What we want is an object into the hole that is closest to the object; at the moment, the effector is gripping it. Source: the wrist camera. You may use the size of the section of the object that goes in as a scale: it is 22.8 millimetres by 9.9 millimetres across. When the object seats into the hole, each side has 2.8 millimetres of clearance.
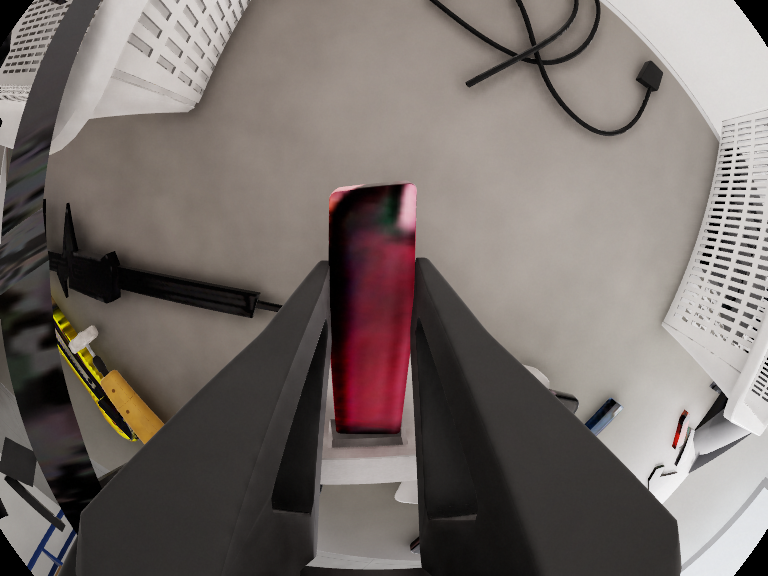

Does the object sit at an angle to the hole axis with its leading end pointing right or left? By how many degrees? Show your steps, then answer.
Leading end at (368, 425)
50 mm back along its center line: (367, 302)
If it were straight, that would be at (364, 295)
The difference has a component of 3.3 px right
At about 3.54 px/mm, that's 3.3 / 3.54 = 0.9 mm
Its tail end leans asin(0.9 / 50) = 1° that way, so its leading end points left
Answer: Left, 1 degree
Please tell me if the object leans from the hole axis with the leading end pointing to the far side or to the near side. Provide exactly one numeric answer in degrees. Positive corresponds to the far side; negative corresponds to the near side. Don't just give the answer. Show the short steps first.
Leading end at (368, 425)
50 mm back along its center line: (367, 302)
If it were straight, that would be at (364, 295)
The difference has a component of 6.2 px to the near side
At about 1.18 px/mm, that's 6.2 / 1.18 = 5.3 mm
Its tail end leans asin(5.3 / 50) = 6° that way, so its leading end points to the far side
Answer: 6
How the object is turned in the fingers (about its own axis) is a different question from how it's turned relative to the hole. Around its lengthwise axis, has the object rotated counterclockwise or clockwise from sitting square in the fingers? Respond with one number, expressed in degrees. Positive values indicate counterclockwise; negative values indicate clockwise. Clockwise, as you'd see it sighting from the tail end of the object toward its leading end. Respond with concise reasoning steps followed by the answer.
Across its leading end, its midline runs from (337, 424) to (398, 424)
Square in the fingers, that would run from (337, 424) to (398, 425)
So it's rolled about 0°
Answer: 0
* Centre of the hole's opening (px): (367, 432)
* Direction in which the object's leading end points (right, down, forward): [-0.03, 0.92, 0.40]
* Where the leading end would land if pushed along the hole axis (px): (368, 431)
